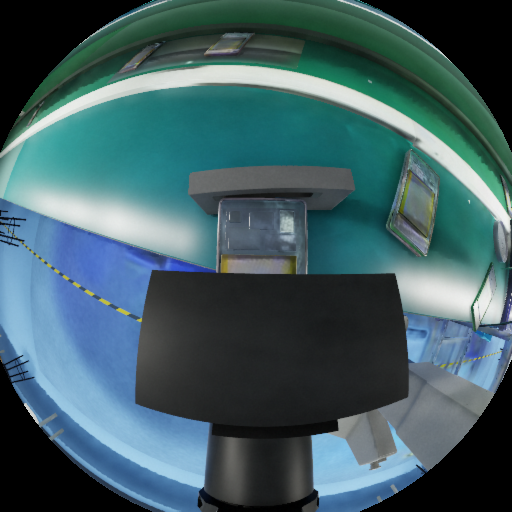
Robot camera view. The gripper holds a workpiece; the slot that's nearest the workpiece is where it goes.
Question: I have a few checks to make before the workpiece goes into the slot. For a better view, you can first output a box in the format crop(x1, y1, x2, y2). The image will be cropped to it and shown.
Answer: crop(170, 140, 330, 300)
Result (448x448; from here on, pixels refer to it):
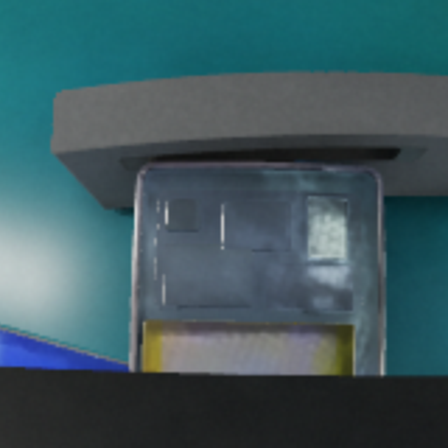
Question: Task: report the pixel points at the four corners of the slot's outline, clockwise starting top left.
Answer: [146, 157], [402, 148], [394, 160], [152, 169]
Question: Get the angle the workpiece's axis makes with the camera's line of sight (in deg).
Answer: 71
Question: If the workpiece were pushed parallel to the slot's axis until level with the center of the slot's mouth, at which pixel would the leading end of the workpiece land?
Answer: [260, 156]
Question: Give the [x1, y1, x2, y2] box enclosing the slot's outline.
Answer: [146, 148, 402, 169]
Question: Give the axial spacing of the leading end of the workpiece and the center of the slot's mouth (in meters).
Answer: 0.0029
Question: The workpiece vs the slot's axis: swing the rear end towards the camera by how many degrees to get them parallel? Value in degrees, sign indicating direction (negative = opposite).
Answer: 2
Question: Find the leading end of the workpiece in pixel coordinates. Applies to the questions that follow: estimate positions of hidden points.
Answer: [261, 164]
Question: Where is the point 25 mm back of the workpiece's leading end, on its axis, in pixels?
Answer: [259, 238]
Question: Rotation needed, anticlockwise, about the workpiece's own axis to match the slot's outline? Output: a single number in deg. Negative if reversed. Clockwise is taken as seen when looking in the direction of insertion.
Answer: 0
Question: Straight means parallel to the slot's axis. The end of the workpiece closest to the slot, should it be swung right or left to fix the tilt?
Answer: It should be swung left.
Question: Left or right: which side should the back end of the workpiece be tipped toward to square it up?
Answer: Right
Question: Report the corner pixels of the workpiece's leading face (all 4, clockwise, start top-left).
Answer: [143, 160], [378, 166], [372, 173], [147, 167]
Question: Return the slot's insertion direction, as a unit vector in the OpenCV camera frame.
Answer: [-0.05, -1.00, 0.07]
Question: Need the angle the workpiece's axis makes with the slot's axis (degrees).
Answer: 5
